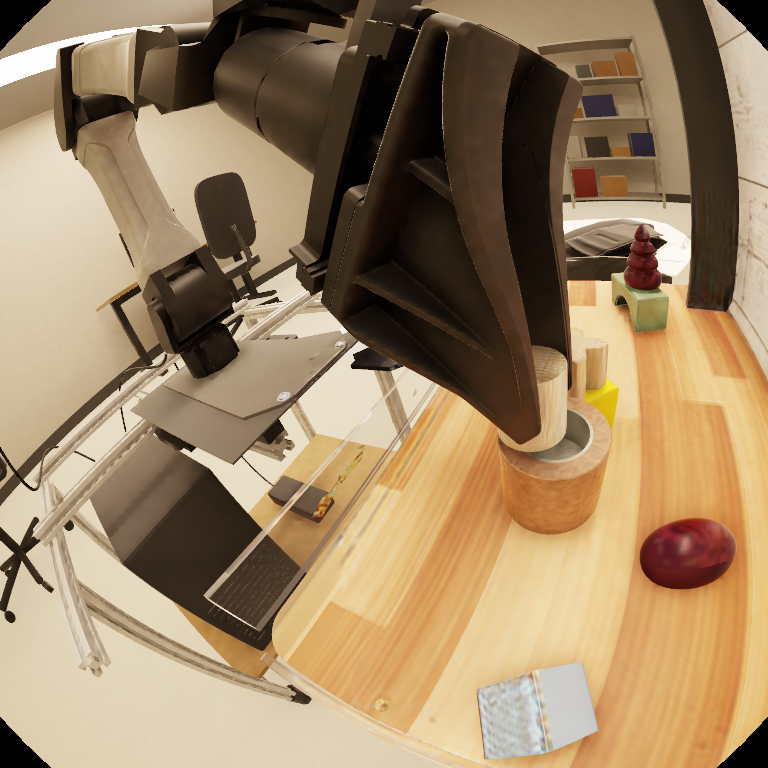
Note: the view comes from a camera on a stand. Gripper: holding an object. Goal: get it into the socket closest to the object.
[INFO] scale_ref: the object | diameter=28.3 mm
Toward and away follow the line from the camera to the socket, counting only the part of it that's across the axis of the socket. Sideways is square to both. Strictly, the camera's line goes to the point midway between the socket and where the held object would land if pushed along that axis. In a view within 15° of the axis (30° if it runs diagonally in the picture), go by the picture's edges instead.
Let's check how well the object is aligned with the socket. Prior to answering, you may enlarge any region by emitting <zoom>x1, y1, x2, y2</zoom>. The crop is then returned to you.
<zoom>420, 340, 640, 560</zoom>
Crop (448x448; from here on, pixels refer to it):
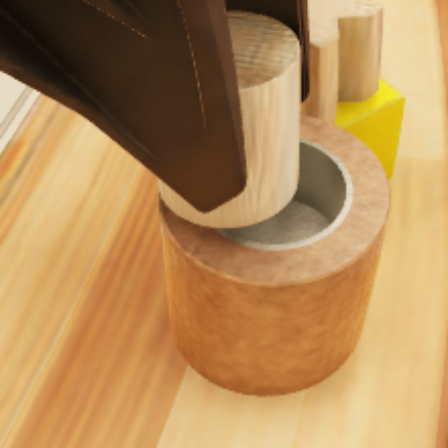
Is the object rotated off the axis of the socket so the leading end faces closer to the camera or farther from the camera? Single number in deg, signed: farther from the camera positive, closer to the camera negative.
-4
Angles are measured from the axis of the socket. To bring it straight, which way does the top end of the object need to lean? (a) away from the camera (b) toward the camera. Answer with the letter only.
b
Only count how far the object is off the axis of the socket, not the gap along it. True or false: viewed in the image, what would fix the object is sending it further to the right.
True
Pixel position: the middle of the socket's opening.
(274, 188)
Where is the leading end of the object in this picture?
(228, 179)
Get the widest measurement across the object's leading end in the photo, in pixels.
139 px
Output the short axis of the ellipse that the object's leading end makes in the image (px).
93 px
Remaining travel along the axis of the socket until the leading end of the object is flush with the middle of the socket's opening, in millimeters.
3.2 mm
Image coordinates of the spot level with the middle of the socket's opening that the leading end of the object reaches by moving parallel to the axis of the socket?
(228, 190)
